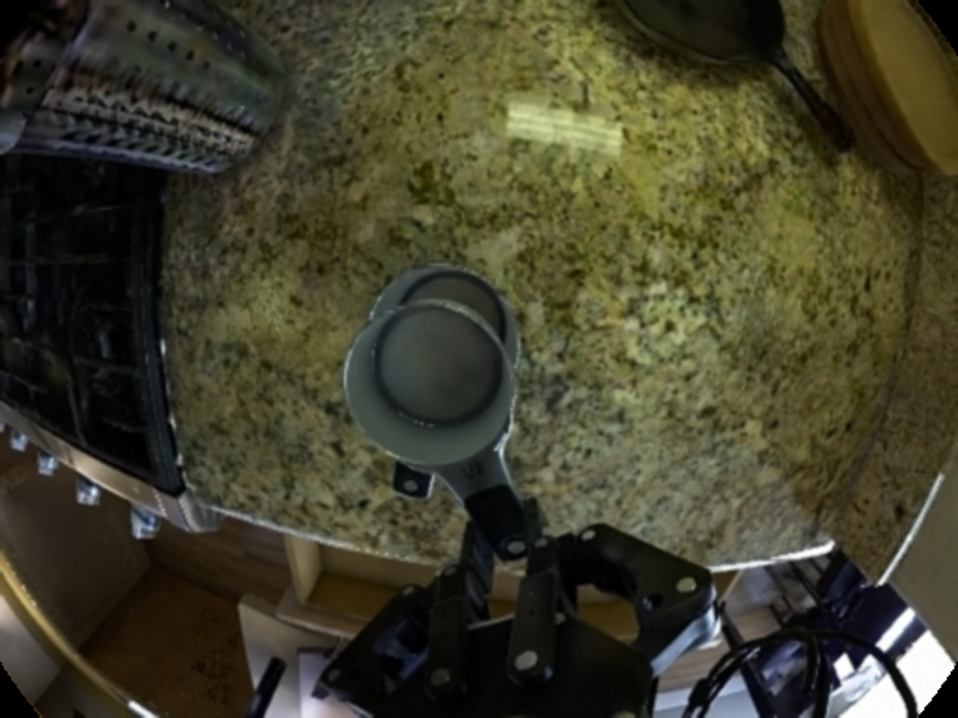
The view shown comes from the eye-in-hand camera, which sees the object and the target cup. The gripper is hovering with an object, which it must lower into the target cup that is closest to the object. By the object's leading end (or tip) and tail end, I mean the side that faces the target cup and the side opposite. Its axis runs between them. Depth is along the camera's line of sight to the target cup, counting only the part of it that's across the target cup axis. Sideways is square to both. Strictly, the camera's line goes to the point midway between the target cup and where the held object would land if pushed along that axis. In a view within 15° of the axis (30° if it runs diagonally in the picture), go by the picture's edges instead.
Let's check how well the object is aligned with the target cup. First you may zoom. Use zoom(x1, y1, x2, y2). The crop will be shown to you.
zoom(310, 210, 600, 500)
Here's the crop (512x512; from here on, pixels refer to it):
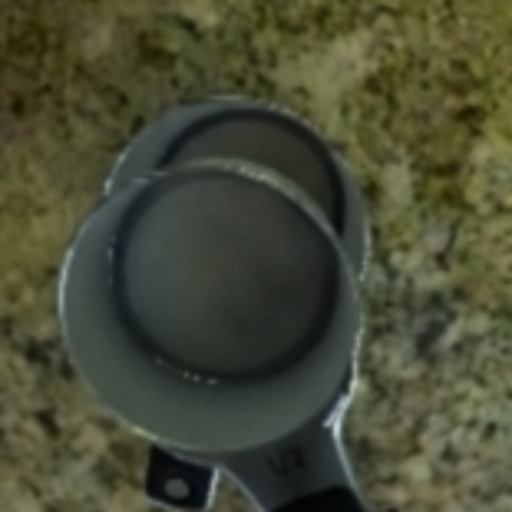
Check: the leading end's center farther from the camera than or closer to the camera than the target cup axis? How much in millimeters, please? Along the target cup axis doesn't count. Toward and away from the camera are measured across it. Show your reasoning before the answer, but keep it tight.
Leading end at (222, 277), target cup at (229, 235)
Gap along the axis ≈ 26.6 mm
Pushed straight in, it lands at (234, 252)
Its miss has a component of 12.7 px farther from the camera
Scale that way ≈ 3.08 px/mm
Offset = 12.7 / 3.08 = 4.1 mm
Answer: 4.1 mm farther
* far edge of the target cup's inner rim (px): (172, 344)
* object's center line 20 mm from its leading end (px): (212, 300)
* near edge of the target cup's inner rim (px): (293, 116)
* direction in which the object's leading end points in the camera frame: [0.02, -0.27, 0.96]
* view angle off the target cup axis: 15°
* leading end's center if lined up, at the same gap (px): (217, 258)
